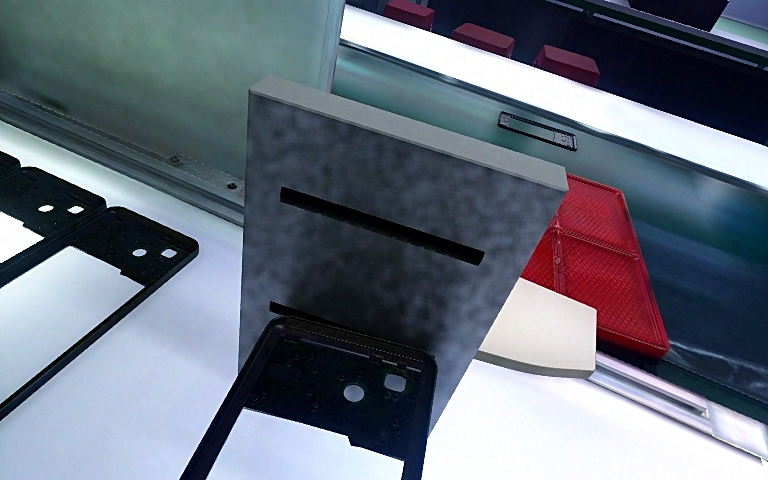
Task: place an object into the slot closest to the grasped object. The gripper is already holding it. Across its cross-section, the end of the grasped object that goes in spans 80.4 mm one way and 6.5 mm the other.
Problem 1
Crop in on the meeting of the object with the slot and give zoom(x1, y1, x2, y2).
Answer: zoom(230, 180, 530, 480)
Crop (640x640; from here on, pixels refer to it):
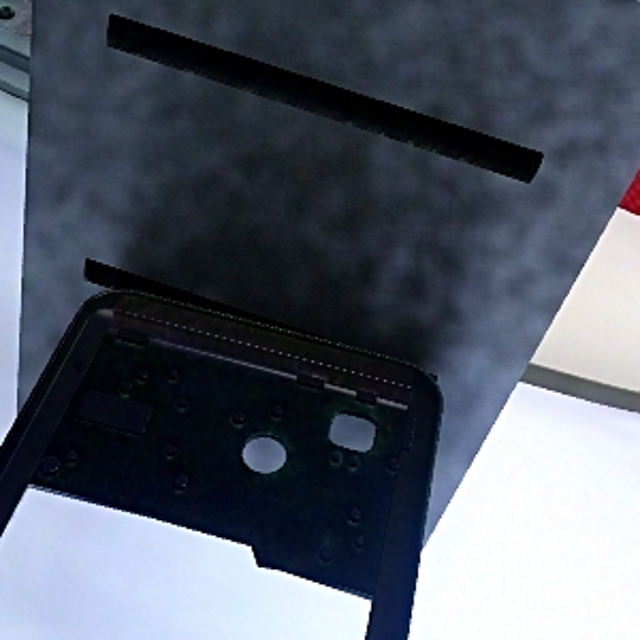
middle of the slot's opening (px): (257, 327)
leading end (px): (267, 332)
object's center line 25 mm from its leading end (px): (235, 426)
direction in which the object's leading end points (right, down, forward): [0.21, -0.58, 0.78]
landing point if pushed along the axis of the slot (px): (268, 331)
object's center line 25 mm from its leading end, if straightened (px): (233, 425)
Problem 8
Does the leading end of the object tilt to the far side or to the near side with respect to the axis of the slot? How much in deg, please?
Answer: 0°
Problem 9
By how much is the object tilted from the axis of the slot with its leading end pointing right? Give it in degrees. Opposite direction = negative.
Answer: -1
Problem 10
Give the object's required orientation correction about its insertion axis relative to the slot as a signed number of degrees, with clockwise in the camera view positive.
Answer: 5°
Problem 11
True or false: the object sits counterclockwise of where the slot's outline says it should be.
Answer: True.
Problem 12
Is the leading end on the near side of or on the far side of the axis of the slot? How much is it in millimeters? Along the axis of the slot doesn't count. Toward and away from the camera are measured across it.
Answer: 0.1 mm to the far side
